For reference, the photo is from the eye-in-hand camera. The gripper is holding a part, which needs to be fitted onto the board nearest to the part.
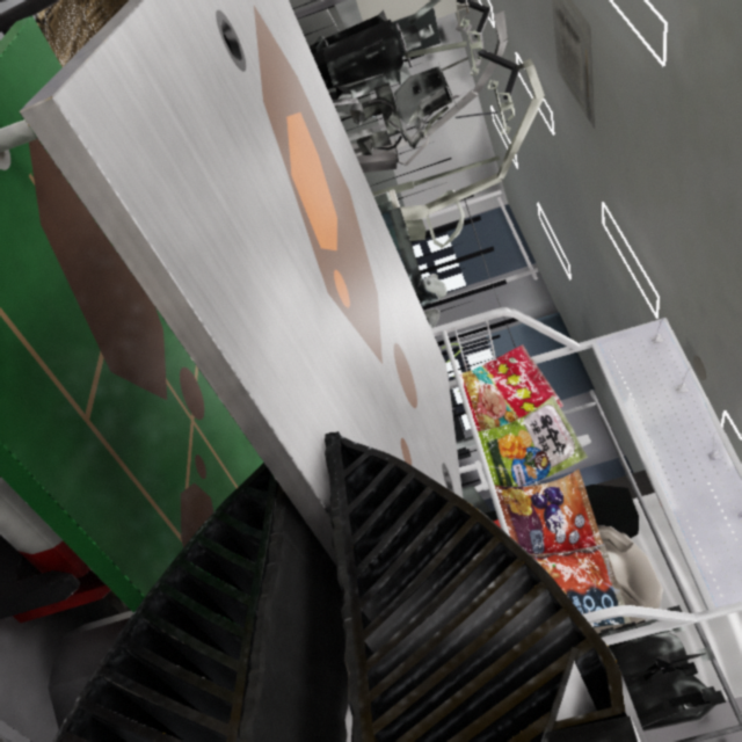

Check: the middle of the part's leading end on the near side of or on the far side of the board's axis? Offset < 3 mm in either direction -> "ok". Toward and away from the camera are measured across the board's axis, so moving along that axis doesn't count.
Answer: ok

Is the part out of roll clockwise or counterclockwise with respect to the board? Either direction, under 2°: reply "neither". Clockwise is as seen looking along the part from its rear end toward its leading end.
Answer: clockwise

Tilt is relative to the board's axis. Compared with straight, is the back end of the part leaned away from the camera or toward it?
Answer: Toward the camera

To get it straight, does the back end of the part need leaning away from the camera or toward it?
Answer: Away from the camera

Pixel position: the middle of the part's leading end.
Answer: [346, 313]

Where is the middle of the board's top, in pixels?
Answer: [154, 380]

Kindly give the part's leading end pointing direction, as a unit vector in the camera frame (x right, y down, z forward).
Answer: [-0.93, 0.29, 0.24]

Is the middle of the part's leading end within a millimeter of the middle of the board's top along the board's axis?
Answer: no

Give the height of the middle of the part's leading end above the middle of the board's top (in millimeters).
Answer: 44 mm

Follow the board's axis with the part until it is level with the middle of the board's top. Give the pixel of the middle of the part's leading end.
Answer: [153, 376]

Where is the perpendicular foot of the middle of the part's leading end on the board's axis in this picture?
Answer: [347, 317]
